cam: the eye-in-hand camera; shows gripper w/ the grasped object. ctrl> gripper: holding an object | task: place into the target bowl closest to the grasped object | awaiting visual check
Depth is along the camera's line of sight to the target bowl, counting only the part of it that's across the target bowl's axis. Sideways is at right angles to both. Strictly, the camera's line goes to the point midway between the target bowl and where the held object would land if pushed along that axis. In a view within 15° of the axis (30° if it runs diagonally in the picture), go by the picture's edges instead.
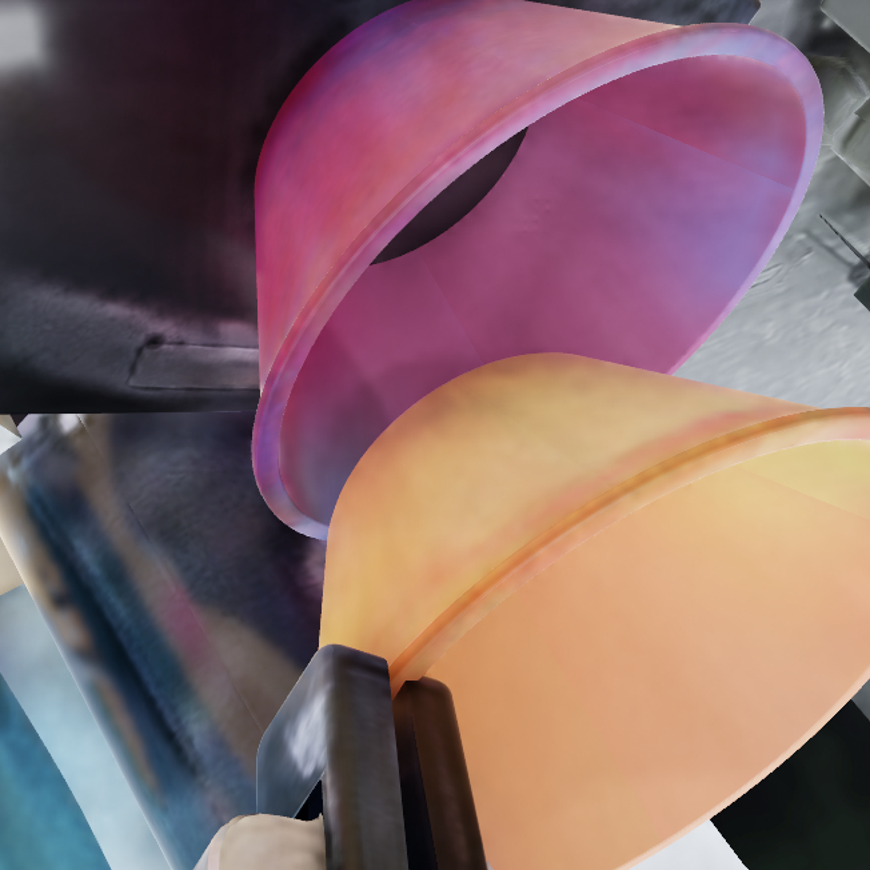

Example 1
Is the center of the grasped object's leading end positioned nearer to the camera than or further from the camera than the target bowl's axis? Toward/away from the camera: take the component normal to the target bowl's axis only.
further
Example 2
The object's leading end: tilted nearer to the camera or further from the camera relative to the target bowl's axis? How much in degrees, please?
15° further
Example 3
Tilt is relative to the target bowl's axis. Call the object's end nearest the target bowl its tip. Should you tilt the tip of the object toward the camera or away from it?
toward
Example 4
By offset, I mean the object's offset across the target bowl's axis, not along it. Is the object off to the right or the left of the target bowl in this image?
The left
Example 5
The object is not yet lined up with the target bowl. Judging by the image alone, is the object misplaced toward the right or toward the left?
Toward the left
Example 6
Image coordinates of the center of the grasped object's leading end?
(480, 487)
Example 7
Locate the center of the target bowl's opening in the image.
(551, 331)
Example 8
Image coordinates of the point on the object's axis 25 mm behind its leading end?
(549, 580)
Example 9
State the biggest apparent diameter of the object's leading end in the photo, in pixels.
338
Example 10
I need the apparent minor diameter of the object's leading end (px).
200
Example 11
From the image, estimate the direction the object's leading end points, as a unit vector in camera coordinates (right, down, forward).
[-0.45, -0.66, 0.60]
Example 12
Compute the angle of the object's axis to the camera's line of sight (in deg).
54
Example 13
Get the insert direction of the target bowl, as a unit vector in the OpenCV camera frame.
[-0.53, -0.76, 0.38]
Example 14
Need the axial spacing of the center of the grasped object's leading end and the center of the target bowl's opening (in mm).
12.6
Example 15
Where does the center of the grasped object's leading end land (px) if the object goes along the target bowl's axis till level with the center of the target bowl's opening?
(444, 438)
